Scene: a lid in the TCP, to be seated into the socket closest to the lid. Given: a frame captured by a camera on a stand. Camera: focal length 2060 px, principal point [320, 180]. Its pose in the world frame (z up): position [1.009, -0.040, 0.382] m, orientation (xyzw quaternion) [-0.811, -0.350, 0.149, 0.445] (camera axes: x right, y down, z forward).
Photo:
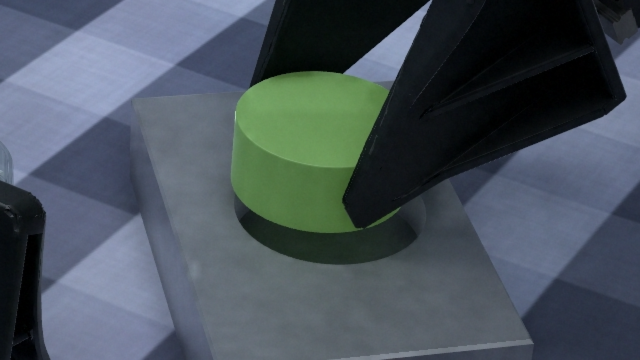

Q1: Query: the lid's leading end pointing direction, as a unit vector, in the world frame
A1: [-0.01, -0.02, -1.00]

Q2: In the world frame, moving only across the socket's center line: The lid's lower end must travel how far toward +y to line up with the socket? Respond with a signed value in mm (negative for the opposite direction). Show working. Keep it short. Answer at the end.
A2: Move to the right ≈ 3.7 mm, along [0.75, 0.67, 0.00]
Move further from the camera ≈ -6.4 mm, along [-0.67, 0.75, 0.00]
y: 3.7 × 0.67 + -6.4 × 0.75 = -2.3 mm
Answer: -2.3

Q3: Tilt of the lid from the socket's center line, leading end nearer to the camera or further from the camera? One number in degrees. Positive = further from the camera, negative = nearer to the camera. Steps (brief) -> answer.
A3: Leading end at [319, 182]
20 mm back along its center line: [325, 121]
If it were straight, that would be at [324, 122]
The difference has a component of 0.3 px further from the camera
At about 1.95 px/mm, that's 0.3 / 1.95 = 0.2 mm
Its rear end leans asin(0.2 / 20) = 1° that way, so its leading end points nearer to the camera
Answer: -1

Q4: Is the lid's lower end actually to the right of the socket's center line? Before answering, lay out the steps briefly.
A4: Leading end at [319, 182], socket at [330, 207]
Gap along the axis ≈ 3.7 mm
Pushed straight in, it lands at [318, 193]
Its miss has a component of 13.2 px to the left
Scale that way ≈ 3.58 px/mm
Offset = 13.2 / 3.58 = 3.7 mm
Answer: No

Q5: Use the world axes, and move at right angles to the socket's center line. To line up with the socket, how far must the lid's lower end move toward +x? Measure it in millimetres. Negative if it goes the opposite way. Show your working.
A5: Move to the right ≈ 3.7 mm, along [0.75, 0.67, 0.00]
Move further from the camera ≈ -6.4 mm, along [-0.67, 0.75, 0.00]
x: 3.7 × 0.75 + -6.4 × -0.67 = 7.1 mm
Answer: 7.1

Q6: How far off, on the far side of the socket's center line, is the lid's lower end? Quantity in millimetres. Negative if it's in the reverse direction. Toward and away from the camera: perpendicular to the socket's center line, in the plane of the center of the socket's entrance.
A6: 6.4

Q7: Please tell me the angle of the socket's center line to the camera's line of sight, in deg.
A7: 55

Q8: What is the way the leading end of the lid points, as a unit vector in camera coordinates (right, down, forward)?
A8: [-0.09, 0.83, 0.55]
